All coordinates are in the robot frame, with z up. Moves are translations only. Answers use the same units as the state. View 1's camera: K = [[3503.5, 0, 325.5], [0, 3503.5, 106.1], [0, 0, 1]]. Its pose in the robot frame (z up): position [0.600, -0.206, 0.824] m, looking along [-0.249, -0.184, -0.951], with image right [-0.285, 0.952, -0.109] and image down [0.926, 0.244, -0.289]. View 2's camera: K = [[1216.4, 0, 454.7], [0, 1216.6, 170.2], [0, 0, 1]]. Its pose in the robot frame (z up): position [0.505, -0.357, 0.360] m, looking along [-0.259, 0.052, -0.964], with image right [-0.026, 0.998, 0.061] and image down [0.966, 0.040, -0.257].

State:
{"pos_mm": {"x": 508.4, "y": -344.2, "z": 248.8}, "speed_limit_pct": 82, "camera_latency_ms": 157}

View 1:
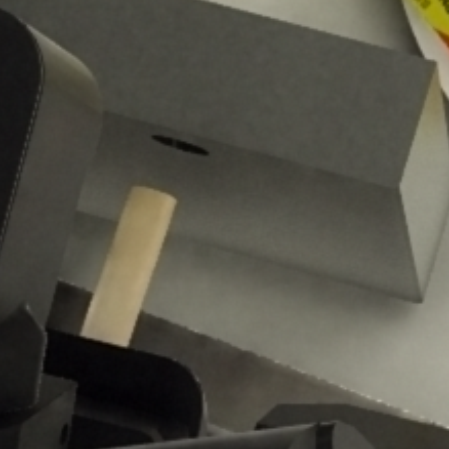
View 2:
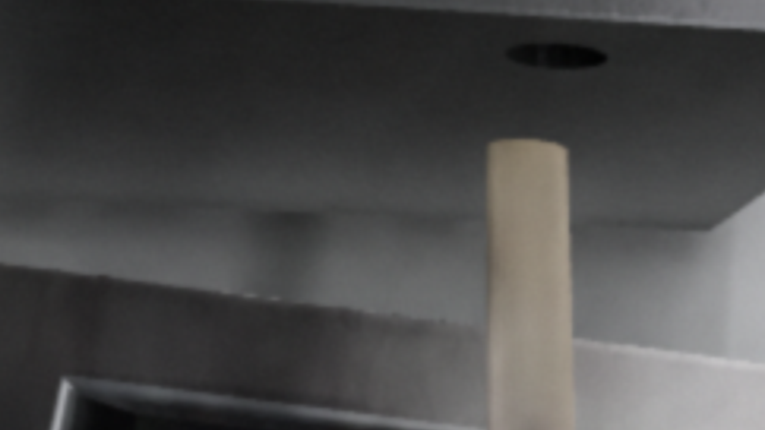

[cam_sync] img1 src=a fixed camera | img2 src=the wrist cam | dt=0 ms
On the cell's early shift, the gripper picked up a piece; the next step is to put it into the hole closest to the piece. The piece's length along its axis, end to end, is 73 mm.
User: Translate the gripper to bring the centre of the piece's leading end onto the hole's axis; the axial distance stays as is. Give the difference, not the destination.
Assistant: {"x": 0.0, "y": 2.6, "z": 3.1}
